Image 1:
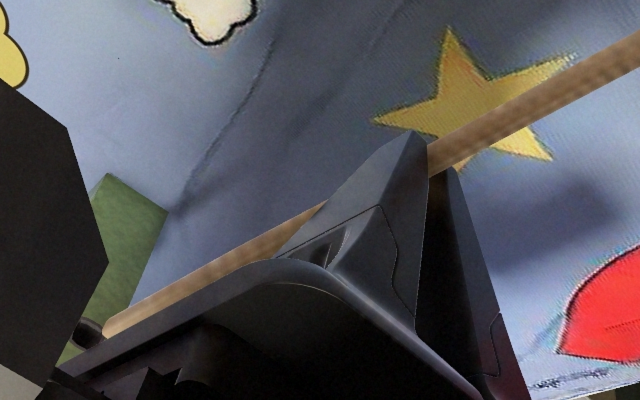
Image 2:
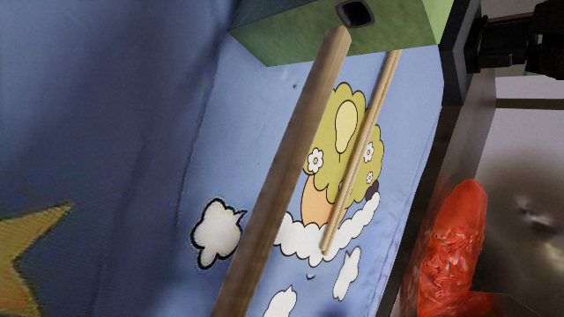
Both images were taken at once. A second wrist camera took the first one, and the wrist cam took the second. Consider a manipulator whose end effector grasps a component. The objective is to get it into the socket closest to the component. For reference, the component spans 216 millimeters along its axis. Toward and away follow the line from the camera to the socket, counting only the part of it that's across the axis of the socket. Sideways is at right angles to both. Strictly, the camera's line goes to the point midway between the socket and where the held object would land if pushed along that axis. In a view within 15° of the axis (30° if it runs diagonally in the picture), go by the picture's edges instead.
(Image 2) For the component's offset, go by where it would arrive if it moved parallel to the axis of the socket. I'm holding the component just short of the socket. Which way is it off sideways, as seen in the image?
Left.

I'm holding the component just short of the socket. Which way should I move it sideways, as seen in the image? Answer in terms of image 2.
Right.

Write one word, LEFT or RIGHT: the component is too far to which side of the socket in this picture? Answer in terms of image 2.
LEFT

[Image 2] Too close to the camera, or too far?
Too close.

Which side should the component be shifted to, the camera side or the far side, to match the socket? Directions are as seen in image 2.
The far side, 3.2 mm.

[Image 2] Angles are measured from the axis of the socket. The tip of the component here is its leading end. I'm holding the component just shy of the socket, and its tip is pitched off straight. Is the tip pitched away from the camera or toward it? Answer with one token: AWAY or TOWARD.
AWAY
